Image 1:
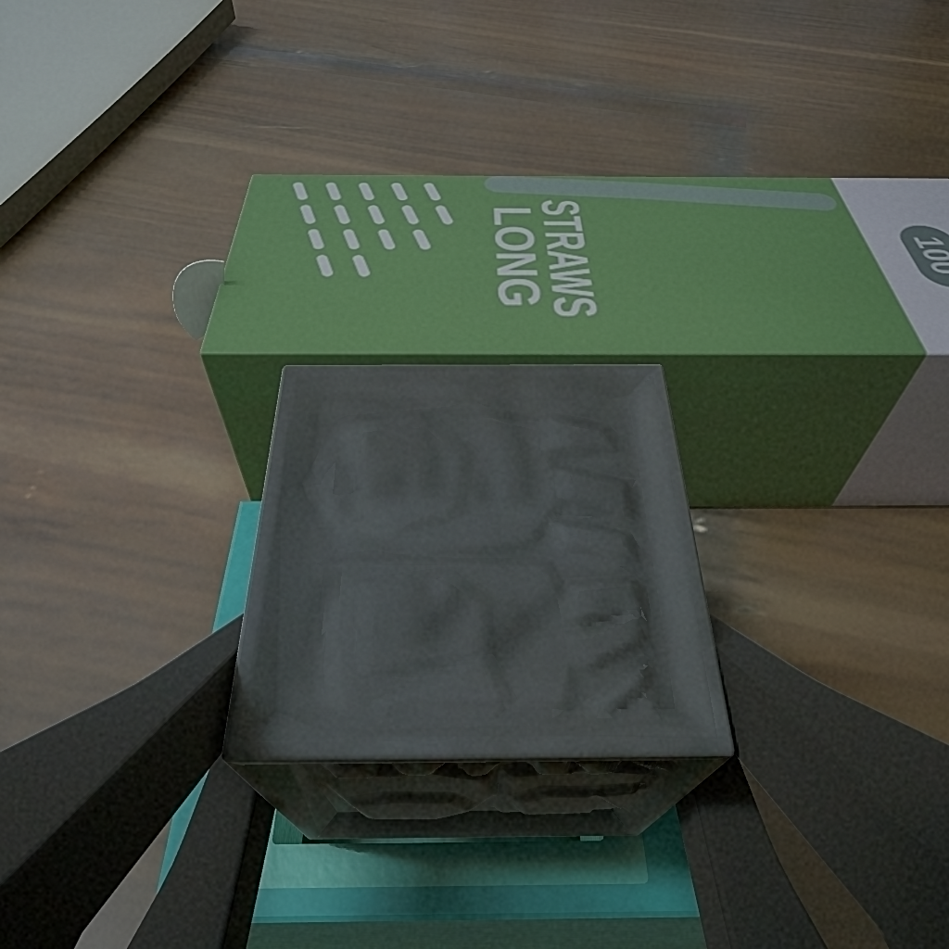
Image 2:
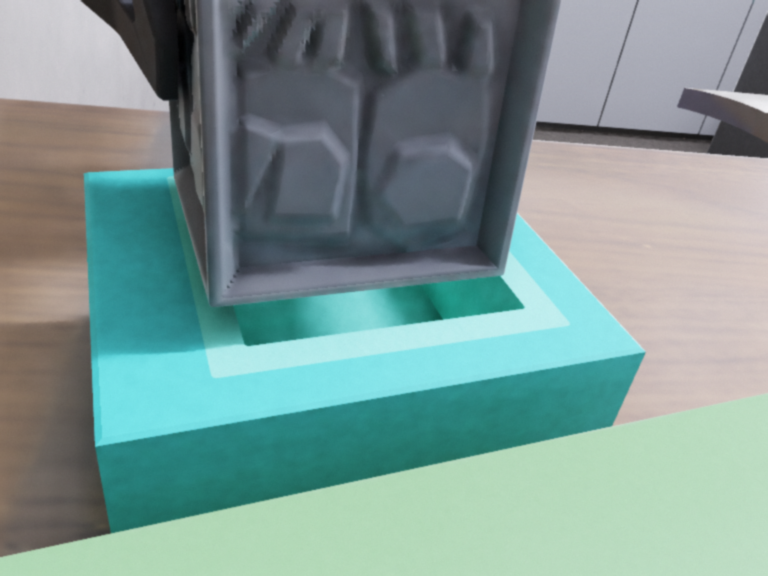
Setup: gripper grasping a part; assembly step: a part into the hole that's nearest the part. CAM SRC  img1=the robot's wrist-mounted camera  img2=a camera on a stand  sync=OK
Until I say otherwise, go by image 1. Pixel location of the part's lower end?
(472, 674)
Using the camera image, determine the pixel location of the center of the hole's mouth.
(440, 684)
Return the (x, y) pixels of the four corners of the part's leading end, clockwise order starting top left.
(335, 543), (605, 541), (640, 836), (306, 840)
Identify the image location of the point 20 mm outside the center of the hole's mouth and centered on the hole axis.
(438, 634)
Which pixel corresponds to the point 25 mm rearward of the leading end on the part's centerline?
(473, 620)
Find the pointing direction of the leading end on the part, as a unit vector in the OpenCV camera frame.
[-0.01, 0.54, 0.84]
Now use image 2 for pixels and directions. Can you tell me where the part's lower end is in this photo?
(325, 223)
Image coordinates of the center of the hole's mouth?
(350, 244)
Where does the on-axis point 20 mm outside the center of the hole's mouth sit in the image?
(360, 156)
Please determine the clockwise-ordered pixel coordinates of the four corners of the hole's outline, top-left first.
(199, 188), (421, 175), (526, 308), (245, 346)
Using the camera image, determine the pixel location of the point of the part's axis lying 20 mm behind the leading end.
(330, 127)
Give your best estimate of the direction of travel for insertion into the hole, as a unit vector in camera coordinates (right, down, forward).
[-0.12, 0.80, 0.59]
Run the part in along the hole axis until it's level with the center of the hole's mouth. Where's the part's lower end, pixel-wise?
(323, 245)
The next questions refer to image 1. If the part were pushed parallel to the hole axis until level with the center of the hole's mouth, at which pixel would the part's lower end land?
(471, 686)
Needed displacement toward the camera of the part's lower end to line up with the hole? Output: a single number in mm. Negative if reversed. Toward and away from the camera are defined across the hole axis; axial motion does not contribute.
-0.5
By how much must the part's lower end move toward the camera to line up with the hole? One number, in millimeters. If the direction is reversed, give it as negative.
-0.5
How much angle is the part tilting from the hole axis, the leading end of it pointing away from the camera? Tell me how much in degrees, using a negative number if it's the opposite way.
+5.6
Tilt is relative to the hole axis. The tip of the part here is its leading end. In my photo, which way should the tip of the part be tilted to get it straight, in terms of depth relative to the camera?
Toward the camera
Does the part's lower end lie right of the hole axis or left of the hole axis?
Right
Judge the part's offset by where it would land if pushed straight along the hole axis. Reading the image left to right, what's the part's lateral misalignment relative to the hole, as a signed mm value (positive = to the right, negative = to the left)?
+5.8 mm
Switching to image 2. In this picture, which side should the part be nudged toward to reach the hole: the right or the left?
It should be nudged toward the right.
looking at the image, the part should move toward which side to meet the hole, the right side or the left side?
the right side
